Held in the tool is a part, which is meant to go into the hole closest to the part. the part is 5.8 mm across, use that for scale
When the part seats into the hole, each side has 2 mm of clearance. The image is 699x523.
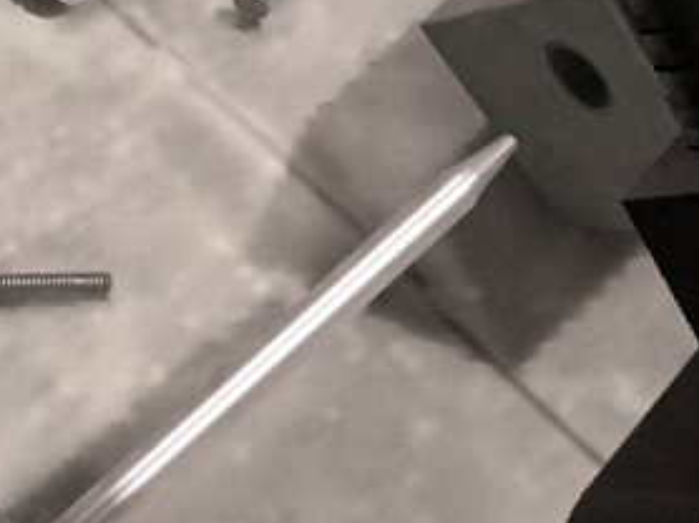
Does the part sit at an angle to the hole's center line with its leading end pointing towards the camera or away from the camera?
away
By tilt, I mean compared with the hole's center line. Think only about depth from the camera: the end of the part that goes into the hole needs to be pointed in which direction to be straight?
Toward the camera
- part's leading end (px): [510, 141]
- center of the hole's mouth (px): [579, 78]
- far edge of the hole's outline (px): [568, 89]
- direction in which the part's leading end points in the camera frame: [0.70, -0.66, 0.27]
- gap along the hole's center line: 12.4 mm
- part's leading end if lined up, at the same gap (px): [511, 142]
